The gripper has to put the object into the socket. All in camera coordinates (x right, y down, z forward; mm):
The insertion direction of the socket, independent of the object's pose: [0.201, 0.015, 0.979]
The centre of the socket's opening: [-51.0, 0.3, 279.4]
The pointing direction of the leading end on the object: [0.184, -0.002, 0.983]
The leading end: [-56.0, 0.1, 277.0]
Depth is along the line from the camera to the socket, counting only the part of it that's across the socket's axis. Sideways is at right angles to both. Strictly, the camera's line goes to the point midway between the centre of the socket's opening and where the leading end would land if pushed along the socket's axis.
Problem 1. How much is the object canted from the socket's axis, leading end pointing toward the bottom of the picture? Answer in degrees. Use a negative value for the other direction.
-1
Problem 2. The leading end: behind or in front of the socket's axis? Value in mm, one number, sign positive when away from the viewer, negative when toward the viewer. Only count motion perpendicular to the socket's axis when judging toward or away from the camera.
4
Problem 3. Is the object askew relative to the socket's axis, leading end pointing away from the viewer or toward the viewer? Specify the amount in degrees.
away, 1°
